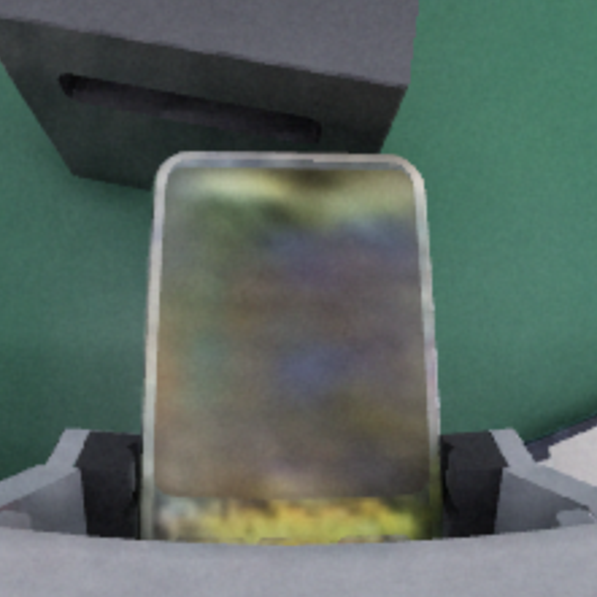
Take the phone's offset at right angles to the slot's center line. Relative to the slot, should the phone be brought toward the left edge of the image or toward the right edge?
It should be brought toward the left edge.
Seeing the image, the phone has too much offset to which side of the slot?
The right
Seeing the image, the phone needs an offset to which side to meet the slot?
The left
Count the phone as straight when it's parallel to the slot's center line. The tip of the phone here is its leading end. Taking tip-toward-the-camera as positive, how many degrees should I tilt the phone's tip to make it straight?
6 degrees
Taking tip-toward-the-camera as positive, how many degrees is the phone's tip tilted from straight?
-6 degrees
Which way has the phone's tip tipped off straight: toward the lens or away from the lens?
Away from the lens, by 6°.
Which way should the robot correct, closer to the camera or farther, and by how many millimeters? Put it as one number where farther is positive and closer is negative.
+3.1 mm
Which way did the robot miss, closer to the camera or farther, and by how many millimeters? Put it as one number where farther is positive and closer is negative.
-3.1 mm
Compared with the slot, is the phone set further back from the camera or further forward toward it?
Further forward
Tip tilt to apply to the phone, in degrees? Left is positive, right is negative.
-10°
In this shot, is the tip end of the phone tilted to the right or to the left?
It's tilted to the left.
